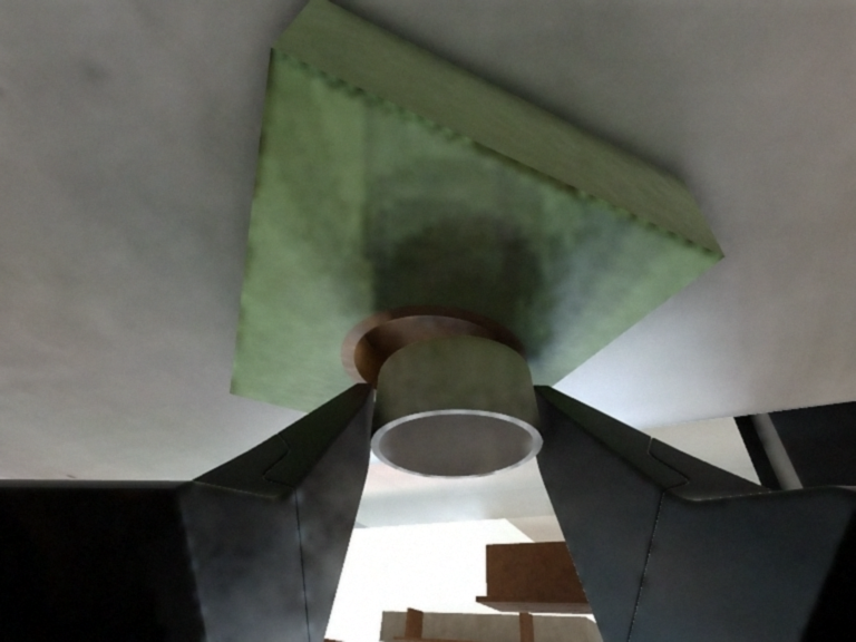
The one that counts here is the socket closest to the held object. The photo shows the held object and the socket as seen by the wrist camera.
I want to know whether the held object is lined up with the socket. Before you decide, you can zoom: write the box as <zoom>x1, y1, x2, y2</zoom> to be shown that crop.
<zoom>270, 220, 590, 540</zoom>
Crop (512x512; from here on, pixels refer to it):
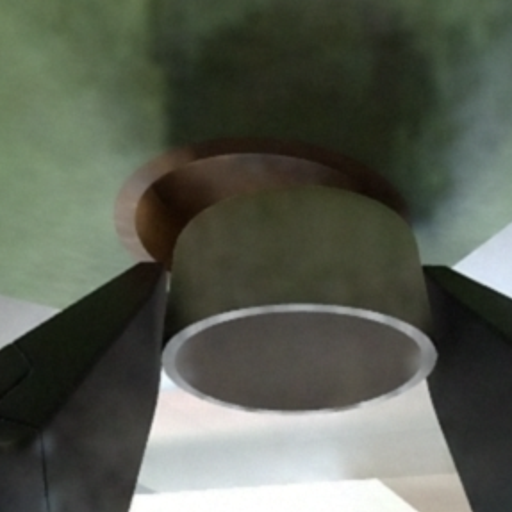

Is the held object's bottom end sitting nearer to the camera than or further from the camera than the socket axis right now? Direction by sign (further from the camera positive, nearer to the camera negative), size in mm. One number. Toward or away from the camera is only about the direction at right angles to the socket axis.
0

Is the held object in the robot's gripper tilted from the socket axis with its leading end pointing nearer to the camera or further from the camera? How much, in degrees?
nearer, 1°

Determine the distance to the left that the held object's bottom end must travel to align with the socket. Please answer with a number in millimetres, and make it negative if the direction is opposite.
5

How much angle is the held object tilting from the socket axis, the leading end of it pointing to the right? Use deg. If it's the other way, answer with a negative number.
-3

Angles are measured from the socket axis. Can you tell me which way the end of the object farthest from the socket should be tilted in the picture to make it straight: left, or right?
Left
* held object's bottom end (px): (295, 250)
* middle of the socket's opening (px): (262, 237)
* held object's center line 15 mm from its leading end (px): (297, 339)
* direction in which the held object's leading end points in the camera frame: [0.02, -0.78, 0.62]
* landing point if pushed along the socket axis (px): (295, 239)
